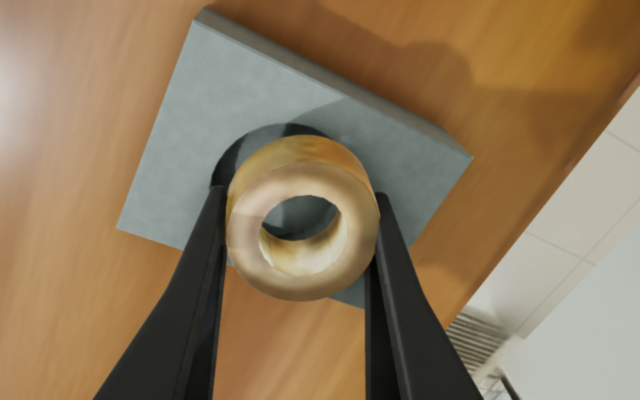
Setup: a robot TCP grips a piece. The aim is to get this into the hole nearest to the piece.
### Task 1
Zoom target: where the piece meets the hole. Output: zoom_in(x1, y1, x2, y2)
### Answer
zoom_in(130, 0, 480, 350)
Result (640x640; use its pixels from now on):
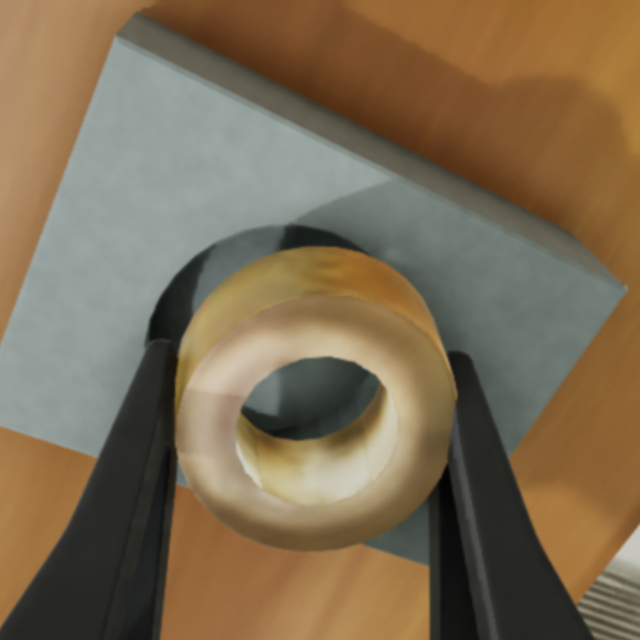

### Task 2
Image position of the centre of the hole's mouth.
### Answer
(273,351)

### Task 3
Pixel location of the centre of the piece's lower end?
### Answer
(305,375)

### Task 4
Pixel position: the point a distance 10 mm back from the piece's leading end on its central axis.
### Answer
(305,407)

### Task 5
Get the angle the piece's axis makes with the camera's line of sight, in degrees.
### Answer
30

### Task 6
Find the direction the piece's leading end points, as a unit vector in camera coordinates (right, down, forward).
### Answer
[-0.04, -0.49, 0.87]

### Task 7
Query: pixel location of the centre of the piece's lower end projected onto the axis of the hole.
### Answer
(276,391)

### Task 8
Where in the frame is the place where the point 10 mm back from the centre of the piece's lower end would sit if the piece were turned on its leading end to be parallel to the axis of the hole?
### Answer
(310,407)

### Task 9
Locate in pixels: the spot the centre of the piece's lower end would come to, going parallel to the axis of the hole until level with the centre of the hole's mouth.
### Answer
(300,337)

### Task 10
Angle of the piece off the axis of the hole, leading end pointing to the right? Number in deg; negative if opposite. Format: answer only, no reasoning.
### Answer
+4

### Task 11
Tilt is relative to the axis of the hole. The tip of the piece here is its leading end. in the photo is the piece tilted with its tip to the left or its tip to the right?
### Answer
right

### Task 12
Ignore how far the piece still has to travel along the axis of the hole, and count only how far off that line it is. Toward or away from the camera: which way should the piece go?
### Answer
Away from the camera

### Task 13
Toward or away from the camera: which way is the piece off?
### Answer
Toward the camera
